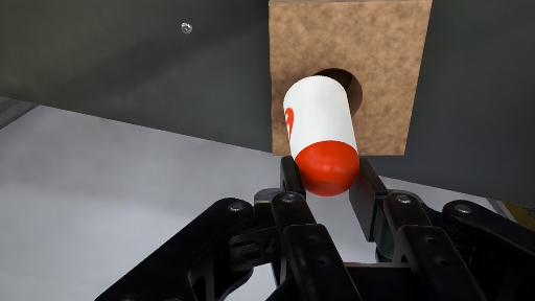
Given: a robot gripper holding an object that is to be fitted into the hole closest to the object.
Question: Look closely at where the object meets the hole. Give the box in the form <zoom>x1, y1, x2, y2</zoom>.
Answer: <zoom>210, 20, 400, 210</zoom>
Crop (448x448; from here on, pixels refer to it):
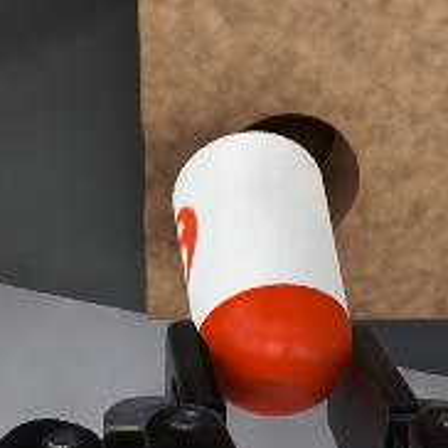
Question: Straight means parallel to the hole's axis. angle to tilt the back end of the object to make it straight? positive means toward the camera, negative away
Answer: +15.3°
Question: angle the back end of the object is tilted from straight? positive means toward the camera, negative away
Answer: -15.3°
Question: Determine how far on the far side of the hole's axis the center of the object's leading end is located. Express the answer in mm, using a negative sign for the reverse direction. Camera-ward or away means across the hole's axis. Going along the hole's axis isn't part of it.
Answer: -5
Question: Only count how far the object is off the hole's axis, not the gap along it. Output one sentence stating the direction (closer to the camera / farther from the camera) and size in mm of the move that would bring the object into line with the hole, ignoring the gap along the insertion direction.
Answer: Move it 5 mm farther from the camera.
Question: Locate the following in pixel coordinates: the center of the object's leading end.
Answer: (246, 188)
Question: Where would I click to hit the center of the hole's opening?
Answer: (285, 184)
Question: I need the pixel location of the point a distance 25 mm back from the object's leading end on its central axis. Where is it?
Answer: (259, 262)
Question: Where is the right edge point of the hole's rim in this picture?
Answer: (358, 166)
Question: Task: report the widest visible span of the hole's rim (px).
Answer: 148
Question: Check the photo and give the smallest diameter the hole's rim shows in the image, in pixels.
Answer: 133
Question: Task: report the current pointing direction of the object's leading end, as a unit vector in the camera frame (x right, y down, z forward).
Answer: [-0.02, -0.71, 0.70]
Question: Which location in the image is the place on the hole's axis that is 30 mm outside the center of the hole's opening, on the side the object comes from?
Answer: (301, 239)
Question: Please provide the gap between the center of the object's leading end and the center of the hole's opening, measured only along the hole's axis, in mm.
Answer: 9
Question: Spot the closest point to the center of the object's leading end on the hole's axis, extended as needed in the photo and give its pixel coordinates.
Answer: (290, 200)
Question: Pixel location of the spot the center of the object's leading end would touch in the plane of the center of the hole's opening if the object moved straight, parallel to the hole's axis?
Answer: (243, 173)
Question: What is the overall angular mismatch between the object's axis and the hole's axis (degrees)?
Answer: 15.3
